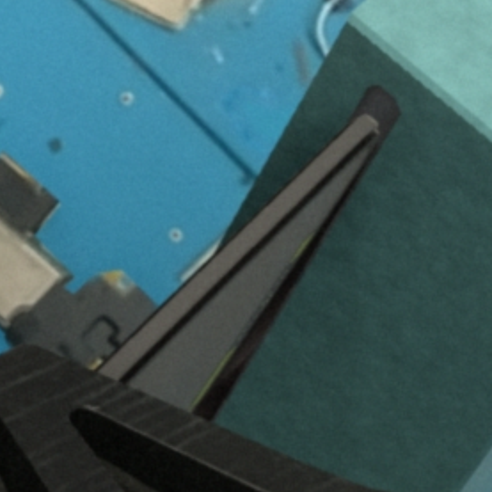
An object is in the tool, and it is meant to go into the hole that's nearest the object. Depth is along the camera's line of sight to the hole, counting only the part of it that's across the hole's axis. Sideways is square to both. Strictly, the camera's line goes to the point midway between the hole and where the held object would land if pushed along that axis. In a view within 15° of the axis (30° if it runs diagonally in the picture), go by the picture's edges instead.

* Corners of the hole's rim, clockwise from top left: [353, 118], [380, 140], [189, 456], [166, 435]
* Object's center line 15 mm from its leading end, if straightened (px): [185, 363]

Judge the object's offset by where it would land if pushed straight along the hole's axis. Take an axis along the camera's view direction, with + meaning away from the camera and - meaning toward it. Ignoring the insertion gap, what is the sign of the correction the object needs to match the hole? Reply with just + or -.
+

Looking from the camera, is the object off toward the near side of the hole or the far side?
Near side
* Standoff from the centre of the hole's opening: 7.9 mm

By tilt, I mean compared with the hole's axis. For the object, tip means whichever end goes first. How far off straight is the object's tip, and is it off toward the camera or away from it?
15°, away from the camera

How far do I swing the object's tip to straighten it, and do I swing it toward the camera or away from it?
15°, toward the camera
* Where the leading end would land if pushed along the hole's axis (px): [292, 263]
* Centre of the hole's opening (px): [267, 296]

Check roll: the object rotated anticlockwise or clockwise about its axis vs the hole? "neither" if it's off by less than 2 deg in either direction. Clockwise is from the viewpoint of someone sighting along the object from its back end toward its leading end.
neither
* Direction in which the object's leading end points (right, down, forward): [0.40, -0.38, 0.83]
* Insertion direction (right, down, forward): [0.56, -0.50, 0.66]
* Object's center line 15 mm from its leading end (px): [204, 349]
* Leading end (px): [256, 297]
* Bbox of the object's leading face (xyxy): [135, 114, 386, 467]
